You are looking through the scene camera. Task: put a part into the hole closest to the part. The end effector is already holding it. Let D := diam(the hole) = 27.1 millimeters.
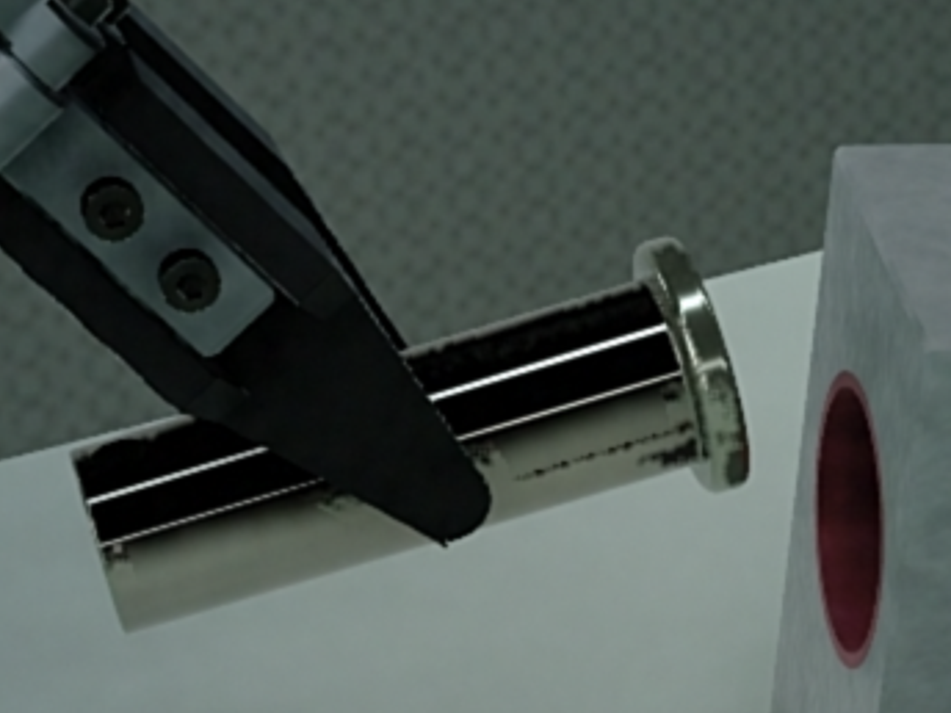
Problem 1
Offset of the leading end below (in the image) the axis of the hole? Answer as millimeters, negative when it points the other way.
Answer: -16.5
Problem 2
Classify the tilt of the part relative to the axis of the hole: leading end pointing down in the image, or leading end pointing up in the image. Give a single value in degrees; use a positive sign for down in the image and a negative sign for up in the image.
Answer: -15
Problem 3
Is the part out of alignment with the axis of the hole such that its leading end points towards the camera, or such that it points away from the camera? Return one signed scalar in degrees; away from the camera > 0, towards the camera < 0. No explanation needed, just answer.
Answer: -3
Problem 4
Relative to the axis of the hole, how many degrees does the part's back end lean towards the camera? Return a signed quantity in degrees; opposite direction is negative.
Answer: -3
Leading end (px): (710, 359)
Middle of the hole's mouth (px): (847, 519)
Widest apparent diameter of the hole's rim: 268 px
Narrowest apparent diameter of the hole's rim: 62 px
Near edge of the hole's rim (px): (880, 522)
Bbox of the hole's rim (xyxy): [817, 386, 880, 653]
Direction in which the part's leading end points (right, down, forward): [0.96, -0.29, 0.06]
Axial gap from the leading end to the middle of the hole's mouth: 13.5 mm
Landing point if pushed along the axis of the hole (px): (840, 357)
